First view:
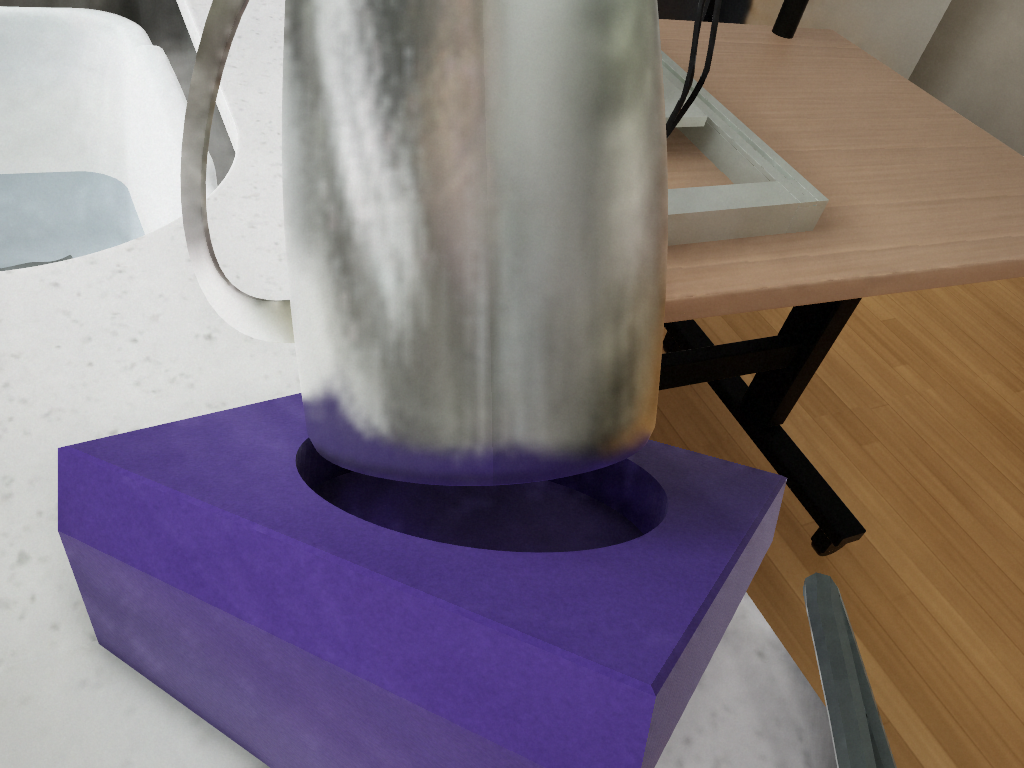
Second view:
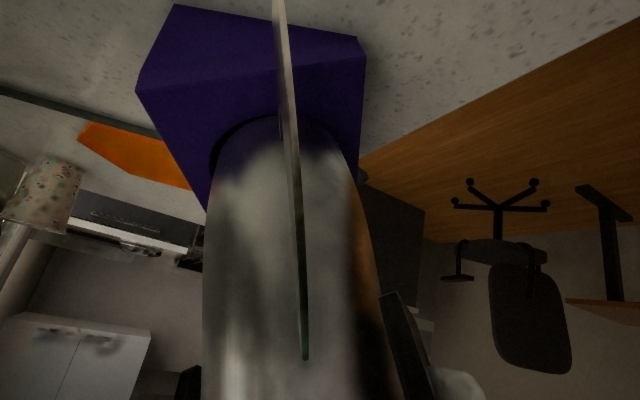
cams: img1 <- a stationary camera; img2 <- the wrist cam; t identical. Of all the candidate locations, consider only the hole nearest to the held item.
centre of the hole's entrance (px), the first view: [484, 467]
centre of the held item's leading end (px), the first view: [482, 432]
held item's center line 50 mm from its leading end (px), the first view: [477, 215]
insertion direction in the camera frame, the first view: [-0.14, 0.96, 0.23]
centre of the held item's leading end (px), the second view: [282, 168]
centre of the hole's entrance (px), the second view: [275, 167]
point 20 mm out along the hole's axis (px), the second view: [279, 189]
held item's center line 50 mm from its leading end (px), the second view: [287, 226]
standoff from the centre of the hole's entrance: 0.0065 m
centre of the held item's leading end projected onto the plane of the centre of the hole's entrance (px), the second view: [280, 162]
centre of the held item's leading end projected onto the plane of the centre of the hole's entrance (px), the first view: [479, 458]
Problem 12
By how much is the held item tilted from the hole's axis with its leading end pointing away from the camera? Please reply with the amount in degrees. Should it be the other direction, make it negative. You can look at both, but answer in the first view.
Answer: -1
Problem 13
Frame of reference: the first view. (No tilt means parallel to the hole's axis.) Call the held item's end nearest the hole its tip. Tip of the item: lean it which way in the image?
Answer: Left
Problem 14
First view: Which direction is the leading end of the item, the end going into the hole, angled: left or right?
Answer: right
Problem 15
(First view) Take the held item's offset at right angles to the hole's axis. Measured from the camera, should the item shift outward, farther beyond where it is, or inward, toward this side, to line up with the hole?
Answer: Inward
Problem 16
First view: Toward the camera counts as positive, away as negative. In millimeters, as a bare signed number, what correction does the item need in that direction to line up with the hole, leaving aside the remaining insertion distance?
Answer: 5.8
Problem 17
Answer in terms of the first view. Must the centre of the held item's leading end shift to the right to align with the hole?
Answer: yes
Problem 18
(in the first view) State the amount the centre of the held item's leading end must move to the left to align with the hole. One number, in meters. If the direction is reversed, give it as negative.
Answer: -0.0016
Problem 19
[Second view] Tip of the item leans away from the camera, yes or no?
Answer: Yes
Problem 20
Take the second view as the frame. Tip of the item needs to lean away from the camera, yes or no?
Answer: No
